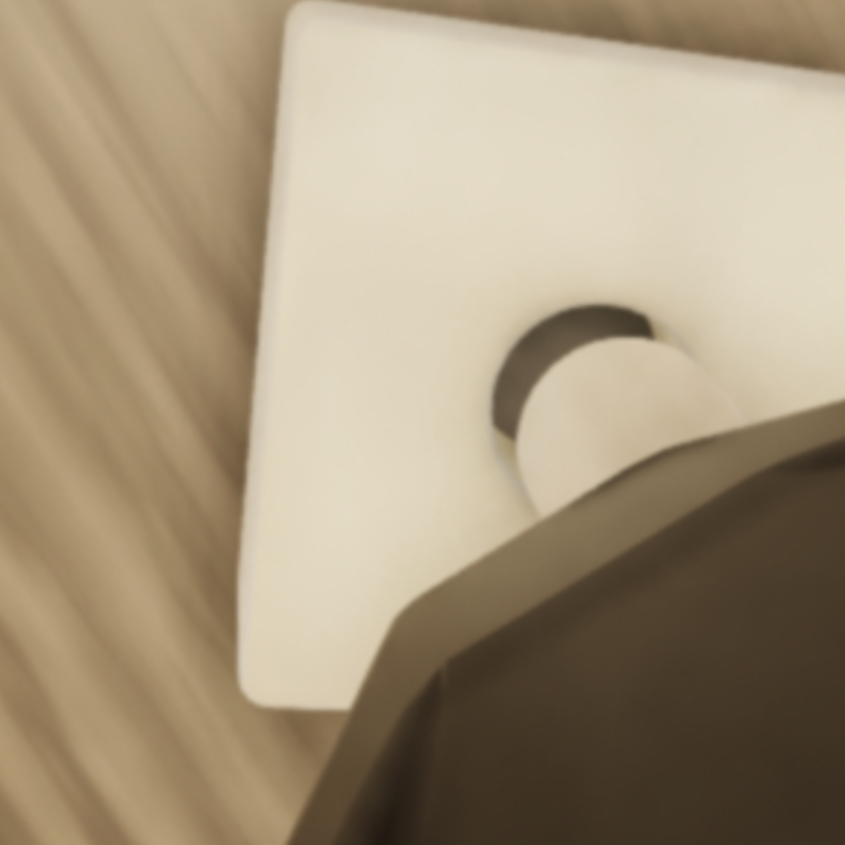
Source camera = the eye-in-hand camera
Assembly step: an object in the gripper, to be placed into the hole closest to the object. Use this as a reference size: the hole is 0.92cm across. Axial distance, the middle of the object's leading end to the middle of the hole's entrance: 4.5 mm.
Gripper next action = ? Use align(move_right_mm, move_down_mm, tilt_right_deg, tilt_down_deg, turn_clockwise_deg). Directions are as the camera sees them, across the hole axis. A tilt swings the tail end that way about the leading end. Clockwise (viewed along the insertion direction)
align(-0.2, -0.1, -3, -5, 0)
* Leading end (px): (620, 437)
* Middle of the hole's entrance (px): (599, 413)
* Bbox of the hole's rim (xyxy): [491, 306, 706, 518]
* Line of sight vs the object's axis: 20°
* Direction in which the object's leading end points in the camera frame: [-0.24, -0.32, 0.92]
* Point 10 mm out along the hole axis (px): (635, 463)
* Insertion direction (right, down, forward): [-0.20, -0.24, 0.95]
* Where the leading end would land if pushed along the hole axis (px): (605, 416)
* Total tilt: 5°
